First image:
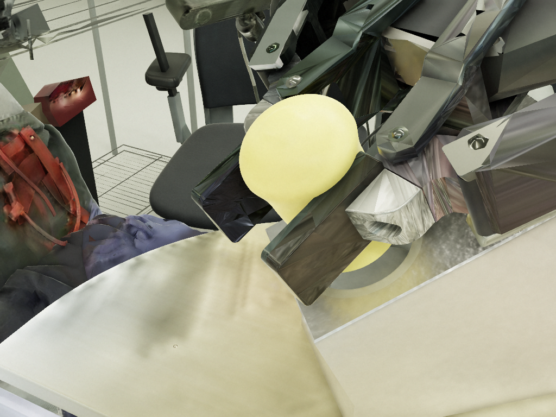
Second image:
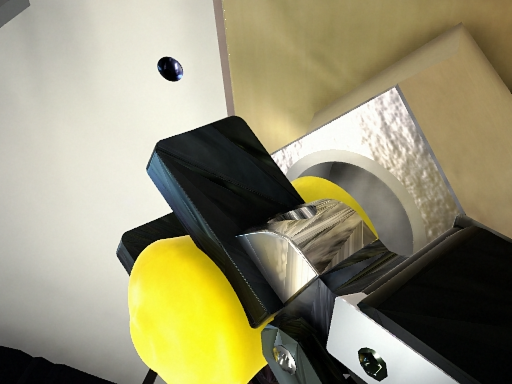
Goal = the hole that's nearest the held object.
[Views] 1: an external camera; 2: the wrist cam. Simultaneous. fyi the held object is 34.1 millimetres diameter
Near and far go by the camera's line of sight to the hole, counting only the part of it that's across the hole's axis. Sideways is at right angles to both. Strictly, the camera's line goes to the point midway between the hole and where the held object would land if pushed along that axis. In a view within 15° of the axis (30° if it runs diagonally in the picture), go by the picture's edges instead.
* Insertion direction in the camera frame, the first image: [0.39, 0.69, 0.61]
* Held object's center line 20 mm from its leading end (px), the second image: (262, 279)
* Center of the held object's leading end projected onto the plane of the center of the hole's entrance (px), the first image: (357, 243)
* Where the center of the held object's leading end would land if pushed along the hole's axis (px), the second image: (346, 228)
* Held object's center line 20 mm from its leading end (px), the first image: (323, 187)
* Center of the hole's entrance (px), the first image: (357, 244)
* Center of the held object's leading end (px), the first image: (347, 223)
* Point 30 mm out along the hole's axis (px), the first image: (325, 176)
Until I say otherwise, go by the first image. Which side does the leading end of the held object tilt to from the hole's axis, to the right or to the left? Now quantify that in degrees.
Right, 5 degrees
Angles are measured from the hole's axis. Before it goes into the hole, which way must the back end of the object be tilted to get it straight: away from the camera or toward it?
The back end must be tilted 11° away from the camera.
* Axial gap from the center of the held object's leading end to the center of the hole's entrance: 9.5 mm
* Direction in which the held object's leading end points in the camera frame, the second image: [0.76, -0.31, 0.57]
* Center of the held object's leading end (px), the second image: (326, 245)
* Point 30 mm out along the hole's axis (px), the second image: (273, 287)
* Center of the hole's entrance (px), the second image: (345, 229)
